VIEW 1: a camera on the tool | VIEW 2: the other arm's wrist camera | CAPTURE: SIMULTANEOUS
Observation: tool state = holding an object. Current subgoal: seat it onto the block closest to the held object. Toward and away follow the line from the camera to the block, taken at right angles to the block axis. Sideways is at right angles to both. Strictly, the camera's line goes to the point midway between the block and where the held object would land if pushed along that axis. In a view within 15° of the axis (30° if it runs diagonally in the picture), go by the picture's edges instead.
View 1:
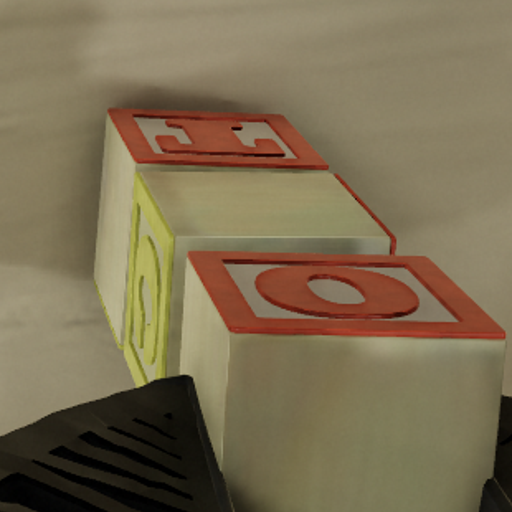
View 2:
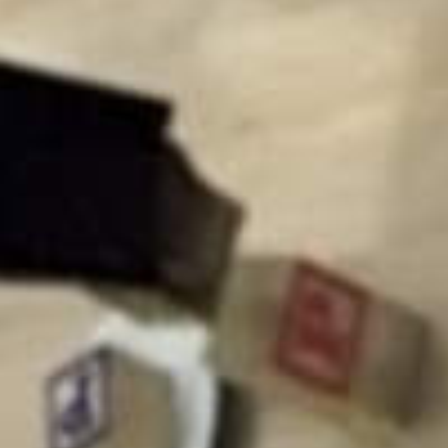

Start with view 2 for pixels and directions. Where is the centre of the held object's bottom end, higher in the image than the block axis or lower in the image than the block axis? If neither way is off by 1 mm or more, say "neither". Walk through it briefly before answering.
Leading end at [195, 269], block at [248, 309]
Gap along the axis ≈ 19.1 mm
Pushed straight on, it lands at [246, 295]
Its miss has a component of 12.2 px up in the image
Scale that way ≈ 4.09 px/mm
Offset = 12.2 / 4.09 = 3.0 mm
So: higher
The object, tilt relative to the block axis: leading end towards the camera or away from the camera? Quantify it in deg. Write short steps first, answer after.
Leading end at [195, 269]
10 mm back along its center line: [168, 252]
If it were straight, that would be at [168, 254]
The difference has a component of 1.3 px away from the camera
At about 2.36 px/mm, that's 1.3 / 2.36 = 0.6 mm
Its tail end leans asin(0.6 / 10) = 3° that way, so its leading end points towards the camera
So: 3 deg towards
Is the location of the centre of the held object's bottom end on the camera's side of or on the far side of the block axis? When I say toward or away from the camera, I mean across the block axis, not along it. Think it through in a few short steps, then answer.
View 2: leading end at [195, 269], block at [248, 309]
View 1: leading end at [297, 372], block at [276, 339]
Let g be the gap along the axis, d the offset away from view 2's camera, and s the offset downward in view 2
s ≈ -3.0 mm
In view 2 it looks 16.6 mm out along the axis: 0.76 g + 0.65 d = 16.6
In view 1 it looks 4.6 mm out along the axis: 0.45 g - 0.68 d + 0.58 s = 4.6
Solving: g = 19.0 mm, d = 3.3 mm
So: far side
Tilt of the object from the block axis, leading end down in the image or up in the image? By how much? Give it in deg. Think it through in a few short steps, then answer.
Leading end at [195, 269]
10 mm back along its center line: [168, 252]
If it were straight, that would be at [168, 254]
The difference has a component of 2.3 px up in the image
At about 4.3 px/mm, that's 2.3 / 4.3 = 0.5 mm
Its tail end leans asin(0.5 / 10) = 3° that way, so its leading end points down in the image
So: 3 deg down
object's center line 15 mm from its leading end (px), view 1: [326, 417]
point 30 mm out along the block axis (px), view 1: [337, 440]
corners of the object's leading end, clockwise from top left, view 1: [186, 249], [427, 255], [405, 490], [172, 485]
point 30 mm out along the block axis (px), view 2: [167, 268]
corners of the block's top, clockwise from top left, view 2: [225, 254], [299, 253], [273, 368], [199, 365]
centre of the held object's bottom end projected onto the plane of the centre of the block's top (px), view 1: [261, 313]
